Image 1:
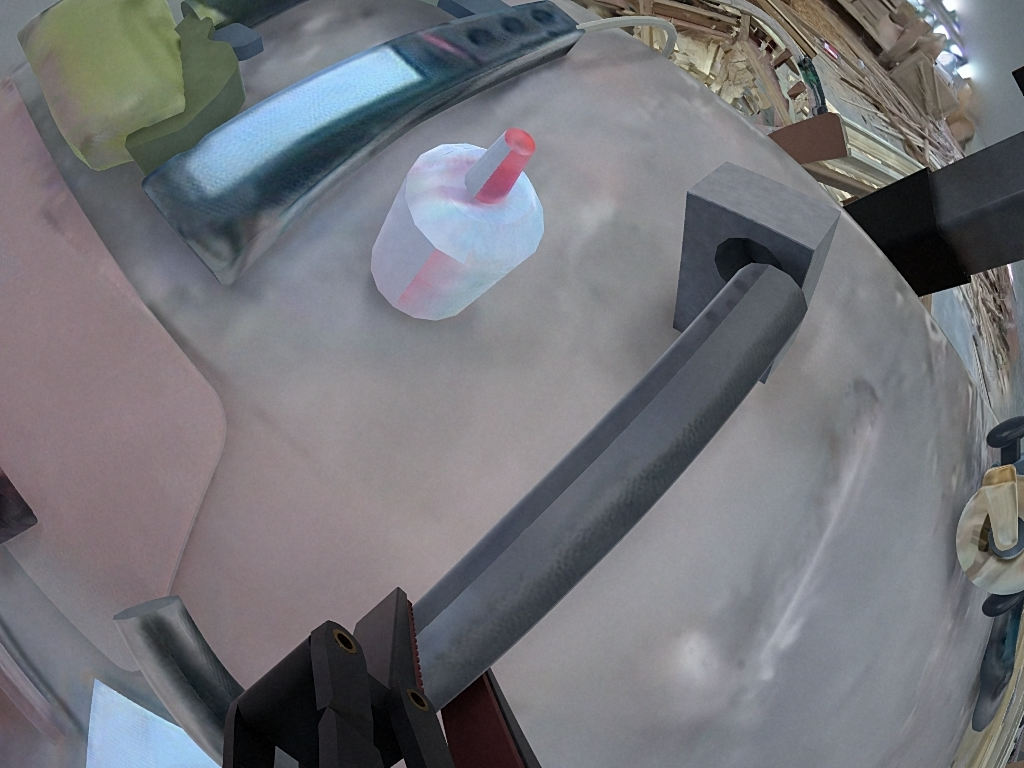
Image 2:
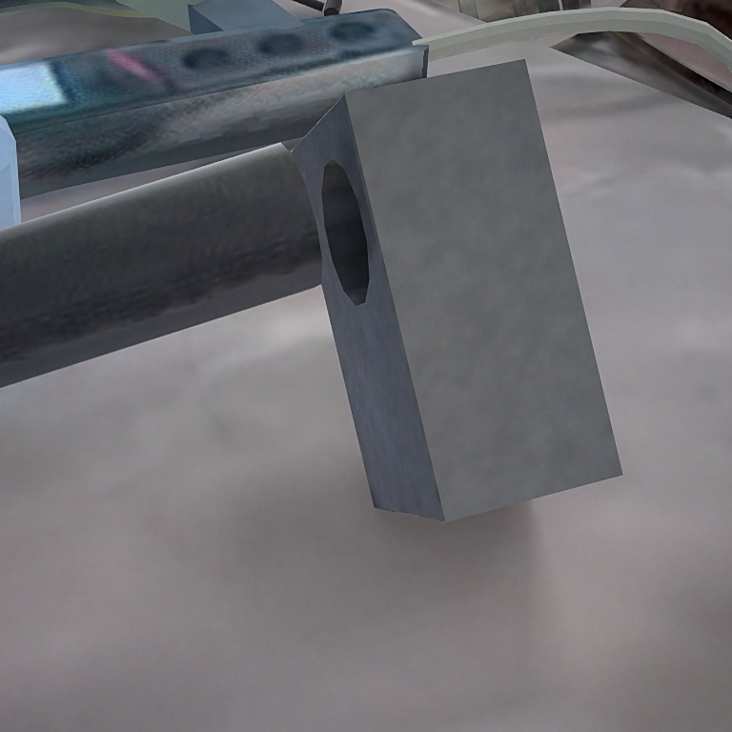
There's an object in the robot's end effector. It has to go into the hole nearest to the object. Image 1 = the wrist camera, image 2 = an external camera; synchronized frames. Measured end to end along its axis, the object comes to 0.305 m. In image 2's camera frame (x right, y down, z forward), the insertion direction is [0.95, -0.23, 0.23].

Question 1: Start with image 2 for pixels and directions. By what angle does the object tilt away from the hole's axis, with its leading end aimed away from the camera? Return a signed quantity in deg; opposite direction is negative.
0

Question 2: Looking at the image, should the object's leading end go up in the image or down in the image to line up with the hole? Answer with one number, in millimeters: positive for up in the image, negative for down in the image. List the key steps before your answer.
Leading end at x=299, y=215, hole at x=344, y=233
Gap along the axis ≈ 13.8 mm
Pushed straight in, it lands at x=356, y=203
Its miss has a component of 26.5 px up in the image
Scale that way ≈ 4.19 px/mm
Offset = 26.5 / 4.19 = 6.3 mm
Answer: -6.3

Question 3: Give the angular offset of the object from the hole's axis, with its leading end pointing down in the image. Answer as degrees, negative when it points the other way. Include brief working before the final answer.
Leading end at x=299, y=215
50 mm back along its center line: x=91, y=281
If it were straight, that would be at x=85, y=260
The difference has a component of 21.2 px down in the image
At about 4.49 px/mm, that's 21.2 / 4.49 = 4.7 mm
Its back end leans asin(4.7 / 50) = 5° that way, so its leading end points up in the image
Answer: -5

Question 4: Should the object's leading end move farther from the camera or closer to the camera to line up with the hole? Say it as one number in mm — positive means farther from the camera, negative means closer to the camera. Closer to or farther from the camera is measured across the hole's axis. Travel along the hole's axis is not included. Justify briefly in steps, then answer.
Image 2: leading end at x=299, y=215, hole at x=344, y=233
Image 1: leading end at x=771, y=294, hole at x=749, y=269
Let g be the gap along the axis, d the offset away from image 2's camera, and s the offset downward in image 2
s ≈ -6.3 mm
In image 2 it looks 9.2 mm out along the axis: 0.97 g + 0.23 d = 9.2
In image 1 it looks 15.3 mm across the axis (down is positive): -0.96 d + 0.28 s = 15.3
Solving: g = 13.7 mm, d = -17.8 mm
Answer: 17.8
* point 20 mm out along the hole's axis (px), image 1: x=730, y=290
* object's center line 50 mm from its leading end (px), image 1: x=715, y=364
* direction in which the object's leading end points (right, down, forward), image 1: [0.71, -0.66, 0.23]
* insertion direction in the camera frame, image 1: [0.72, -0.62, 0.31]
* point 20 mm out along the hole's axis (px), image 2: x=266, y=250
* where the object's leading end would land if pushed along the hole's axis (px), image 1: x=782, y=279

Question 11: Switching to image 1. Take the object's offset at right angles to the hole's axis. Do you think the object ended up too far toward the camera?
Yes

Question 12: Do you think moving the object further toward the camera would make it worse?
Yes
